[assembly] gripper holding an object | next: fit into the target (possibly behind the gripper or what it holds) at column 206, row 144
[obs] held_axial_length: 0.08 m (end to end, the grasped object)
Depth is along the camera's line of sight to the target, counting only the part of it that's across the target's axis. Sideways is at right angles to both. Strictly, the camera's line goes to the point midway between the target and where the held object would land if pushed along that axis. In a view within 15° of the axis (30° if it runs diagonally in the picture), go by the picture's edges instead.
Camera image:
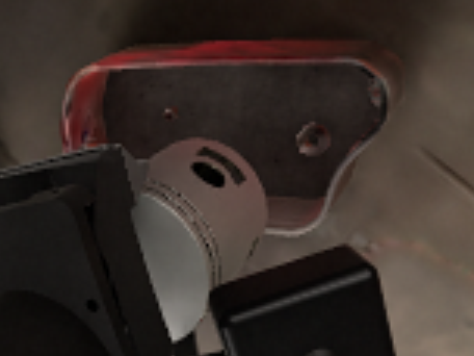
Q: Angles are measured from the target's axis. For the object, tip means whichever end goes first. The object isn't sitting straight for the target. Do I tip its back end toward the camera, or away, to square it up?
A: Away
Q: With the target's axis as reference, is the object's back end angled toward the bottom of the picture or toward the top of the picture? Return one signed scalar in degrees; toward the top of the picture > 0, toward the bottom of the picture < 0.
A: 2
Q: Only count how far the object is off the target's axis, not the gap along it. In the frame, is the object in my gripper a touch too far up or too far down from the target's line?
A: down
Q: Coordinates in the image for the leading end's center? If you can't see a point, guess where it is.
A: (202,206)
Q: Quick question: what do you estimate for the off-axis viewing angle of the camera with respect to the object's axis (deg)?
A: 31°
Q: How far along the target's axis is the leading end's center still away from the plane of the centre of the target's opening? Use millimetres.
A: Can't tell exactly at this size: roughly 0 to 32 mm. A closer look would settle it.
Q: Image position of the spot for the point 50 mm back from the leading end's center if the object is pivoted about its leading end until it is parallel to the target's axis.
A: (156,253)
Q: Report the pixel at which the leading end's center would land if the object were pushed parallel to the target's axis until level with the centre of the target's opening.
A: (221,187)
